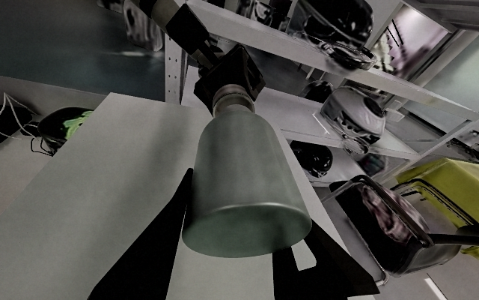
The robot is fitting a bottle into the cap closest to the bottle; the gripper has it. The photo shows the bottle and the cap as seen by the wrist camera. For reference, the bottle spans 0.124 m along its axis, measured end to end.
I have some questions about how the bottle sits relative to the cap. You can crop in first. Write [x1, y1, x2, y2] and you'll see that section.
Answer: [110, 10, 360, 260]
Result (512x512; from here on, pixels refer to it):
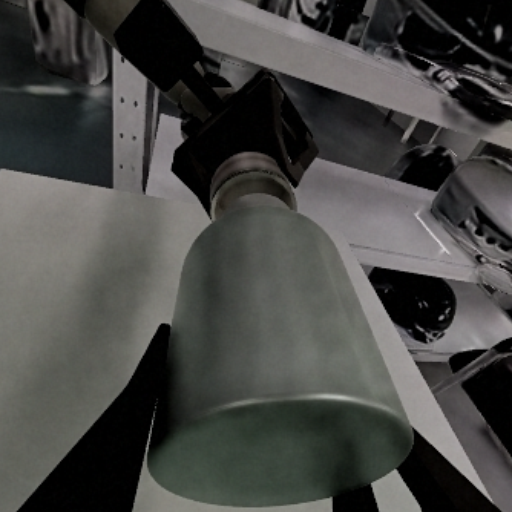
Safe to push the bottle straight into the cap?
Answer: No. Swing the bottle's back end 3° right and 3° farther from the camera, pivoting on its leading end. Then slide it straight in.
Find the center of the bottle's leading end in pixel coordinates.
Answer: [257, 228]
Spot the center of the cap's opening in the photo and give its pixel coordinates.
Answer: [254, 213]
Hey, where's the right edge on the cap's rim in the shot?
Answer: [293, 205]
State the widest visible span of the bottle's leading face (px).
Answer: 75 px
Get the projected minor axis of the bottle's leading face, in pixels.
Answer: 65 px
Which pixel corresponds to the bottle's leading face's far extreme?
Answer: [262, 258]
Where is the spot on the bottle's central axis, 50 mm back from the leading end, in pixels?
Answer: [263, 288]
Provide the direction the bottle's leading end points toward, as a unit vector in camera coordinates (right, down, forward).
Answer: [-0.07, -0.66, 0.75]
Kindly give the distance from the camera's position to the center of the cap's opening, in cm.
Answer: 19.8 cm
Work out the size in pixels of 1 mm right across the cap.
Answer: 1.7
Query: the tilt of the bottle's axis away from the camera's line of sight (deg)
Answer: 31°
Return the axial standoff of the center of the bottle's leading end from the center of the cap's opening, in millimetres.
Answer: 16.3 mm
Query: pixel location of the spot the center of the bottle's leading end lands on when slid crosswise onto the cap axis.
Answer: [257, 228]
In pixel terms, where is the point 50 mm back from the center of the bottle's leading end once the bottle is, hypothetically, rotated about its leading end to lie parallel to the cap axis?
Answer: [269, 292]
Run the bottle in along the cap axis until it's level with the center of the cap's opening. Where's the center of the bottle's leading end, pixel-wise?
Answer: [254, 212]
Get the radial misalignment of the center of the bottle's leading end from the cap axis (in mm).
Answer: 0.2 mm
